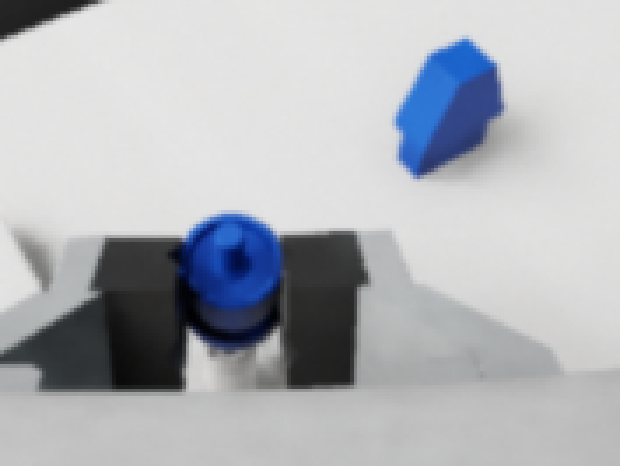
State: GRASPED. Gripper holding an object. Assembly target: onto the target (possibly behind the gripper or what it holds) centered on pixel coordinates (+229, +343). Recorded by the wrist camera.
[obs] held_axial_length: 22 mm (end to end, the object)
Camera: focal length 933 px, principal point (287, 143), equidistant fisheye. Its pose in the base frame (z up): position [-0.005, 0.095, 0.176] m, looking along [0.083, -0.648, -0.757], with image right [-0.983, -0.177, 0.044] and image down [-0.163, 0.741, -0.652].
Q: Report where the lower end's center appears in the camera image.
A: (233, 303)

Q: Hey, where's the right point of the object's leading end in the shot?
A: (285, 302)

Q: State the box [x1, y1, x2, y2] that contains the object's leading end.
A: [181, 256, 285, 352]

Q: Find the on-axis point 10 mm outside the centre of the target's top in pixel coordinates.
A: (228, 310)

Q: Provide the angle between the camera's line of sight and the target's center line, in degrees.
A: 28

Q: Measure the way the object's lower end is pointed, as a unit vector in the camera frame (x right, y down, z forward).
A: [-0.03, 0.53, 0.85]

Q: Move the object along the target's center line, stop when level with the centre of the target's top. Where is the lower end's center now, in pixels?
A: (233, 355)

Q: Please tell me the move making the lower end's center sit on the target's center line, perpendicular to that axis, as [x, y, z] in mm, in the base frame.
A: [1.2, -2.0, 0.0]

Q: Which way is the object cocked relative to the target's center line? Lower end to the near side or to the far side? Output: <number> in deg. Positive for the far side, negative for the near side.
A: +9

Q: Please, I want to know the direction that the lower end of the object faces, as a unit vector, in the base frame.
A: [0.02, -0.15, -0.99]

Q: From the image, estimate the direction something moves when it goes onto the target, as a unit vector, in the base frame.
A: [0.00, 0.00, -1.00]

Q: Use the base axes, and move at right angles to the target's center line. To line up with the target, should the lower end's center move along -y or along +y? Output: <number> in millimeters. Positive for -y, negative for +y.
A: +2.0

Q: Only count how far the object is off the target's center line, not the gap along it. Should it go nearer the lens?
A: No

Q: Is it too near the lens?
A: Yes
